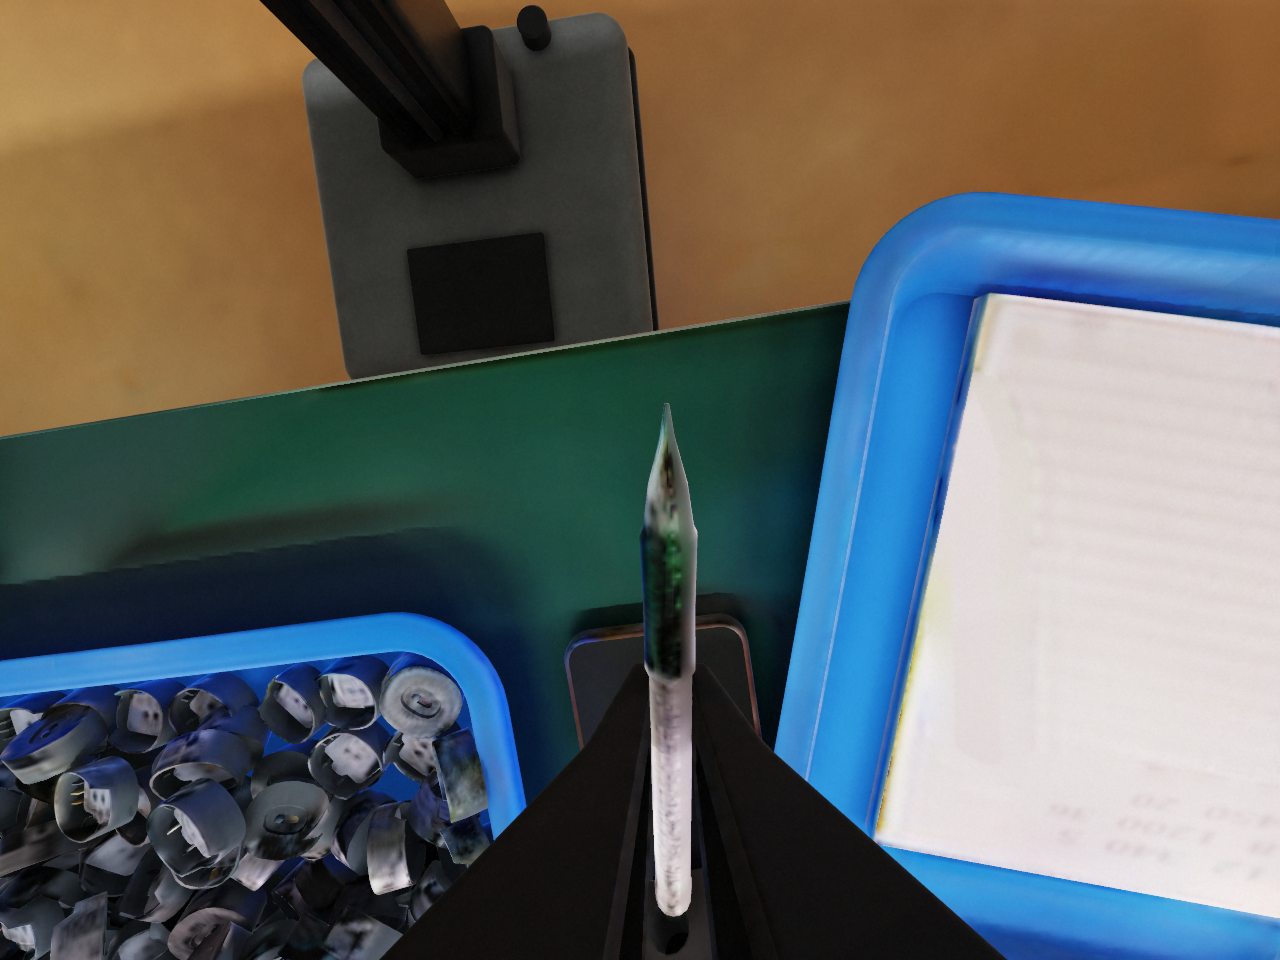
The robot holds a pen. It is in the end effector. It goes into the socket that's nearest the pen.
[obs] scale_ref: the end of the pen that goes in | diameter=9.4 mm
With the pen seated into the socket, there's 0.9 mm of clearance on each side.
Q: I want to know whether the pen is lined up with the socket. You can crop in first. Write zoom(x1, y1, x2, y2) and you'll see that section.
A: zoom(580, 750, 790, 960)
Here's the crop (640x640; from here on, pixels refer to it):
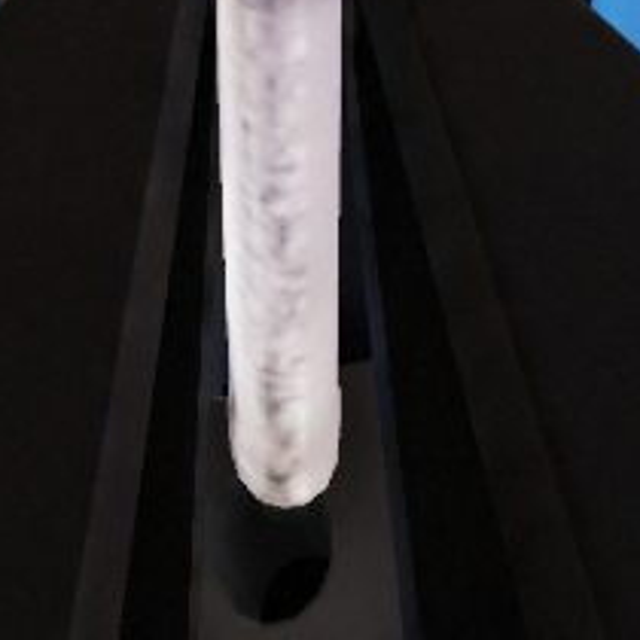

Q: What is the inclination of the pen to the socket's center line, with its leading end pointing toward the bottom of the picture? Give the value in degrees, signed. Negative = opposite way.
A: +11.9

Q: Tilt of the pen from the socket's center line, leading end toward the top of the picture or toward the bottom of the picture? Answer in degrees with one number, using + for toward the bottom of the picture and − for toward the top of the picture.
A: +11.9

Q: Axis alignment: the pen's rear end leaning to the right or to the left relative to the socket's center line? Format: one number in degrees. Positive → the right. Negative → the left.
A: +7.9

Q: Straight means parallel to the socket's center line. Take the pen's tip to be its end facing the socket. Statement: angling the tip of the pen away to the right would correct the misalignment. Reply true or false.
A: true

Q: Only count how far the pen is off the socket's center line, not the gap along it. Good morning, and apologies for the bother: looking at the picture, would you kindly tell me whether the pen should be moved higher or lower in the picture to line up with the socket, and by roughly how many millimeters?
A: Lower, by 3.6 mm

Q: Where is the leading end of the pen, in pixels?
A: [284, 453]

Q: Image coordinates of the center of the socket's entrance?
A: [267, 538]

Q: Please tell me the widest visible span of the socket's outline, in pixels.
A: 166 px

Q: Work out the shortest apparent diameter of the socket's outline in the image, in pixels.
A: 126 px

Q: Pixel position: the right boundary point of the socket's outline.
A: [332, 535]

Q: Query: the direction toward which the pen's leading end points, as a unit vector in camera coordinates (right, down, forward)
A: [0.03, 0.90, 0.44]

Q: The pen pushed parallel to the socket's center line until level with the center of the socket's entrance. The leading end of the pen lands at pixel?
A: [298, 484]

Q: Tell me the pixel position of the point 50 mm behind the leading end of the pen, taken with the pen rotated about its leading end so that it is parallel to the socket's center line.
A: [182, 226]
